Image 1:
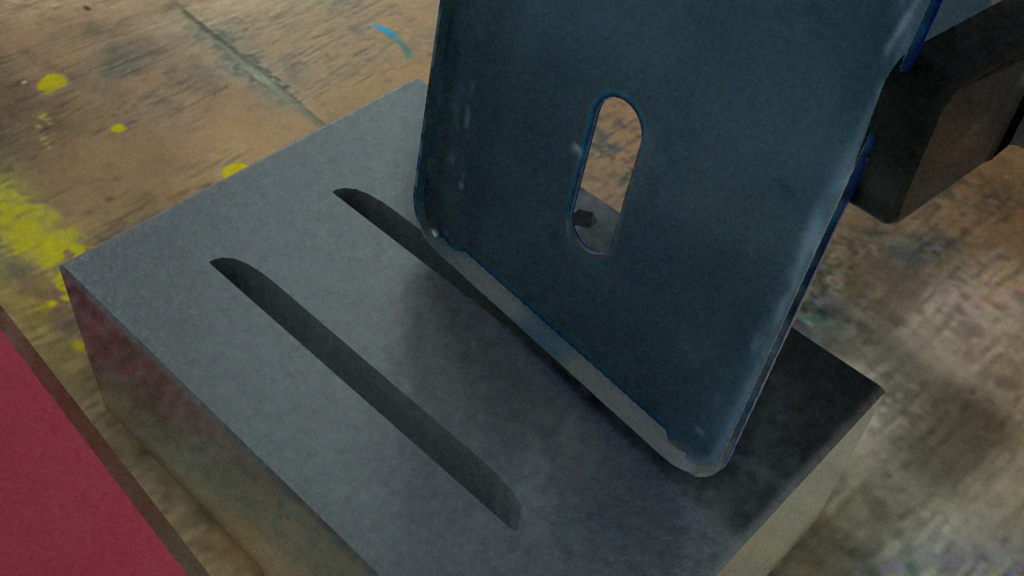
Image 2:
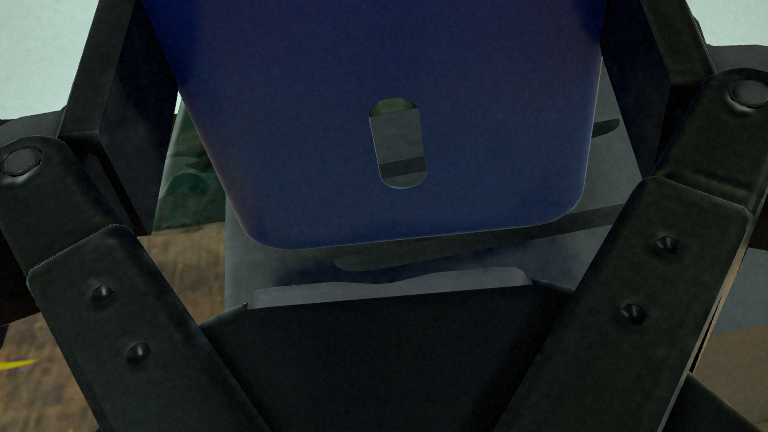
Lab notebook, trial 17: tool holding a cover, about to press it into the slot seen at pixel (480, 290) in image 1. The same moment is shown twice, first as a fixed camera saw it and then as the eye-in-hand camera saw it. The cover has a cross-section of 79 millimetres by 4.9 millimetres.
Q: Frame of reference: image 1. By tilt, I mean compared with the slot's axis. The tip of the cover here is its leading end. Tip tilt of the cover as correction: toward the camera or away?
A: As correction, the tip should be tilted 7° away from the camera.
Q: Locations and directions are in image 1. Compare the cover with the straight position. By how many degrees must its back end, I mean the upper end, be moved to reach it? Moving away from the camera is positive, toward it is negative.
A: -7°
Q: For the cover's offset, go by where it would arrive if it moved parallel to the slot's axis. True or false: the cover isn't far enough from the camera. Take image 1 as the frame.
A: True
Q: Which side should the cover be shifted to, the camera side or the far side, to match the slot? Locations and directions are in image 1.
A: The far side, 14 mm.
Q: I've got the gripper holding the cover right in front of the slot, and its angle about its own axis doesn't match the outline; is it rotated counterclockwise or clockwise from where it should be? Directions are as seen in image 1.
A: It's rotated 6° clockwise from where it should be.
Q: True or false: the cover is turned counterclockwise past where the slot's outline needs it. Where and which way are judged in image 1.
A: False
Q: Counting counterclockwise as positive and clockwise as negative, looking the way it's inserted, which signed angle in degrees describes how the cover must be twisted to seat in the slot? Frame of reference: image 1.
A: 6°
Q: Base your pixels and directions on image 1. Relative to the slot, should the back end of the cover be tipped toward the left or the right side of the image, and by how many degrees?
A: Toward the left side, 5 degrees
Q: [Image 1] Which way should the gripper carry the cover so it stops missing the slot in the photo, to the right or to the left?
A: It should carry it to the left.
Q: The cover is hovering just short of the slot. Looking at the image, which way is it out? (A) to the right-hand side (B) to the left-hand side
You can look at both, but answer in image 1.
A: A
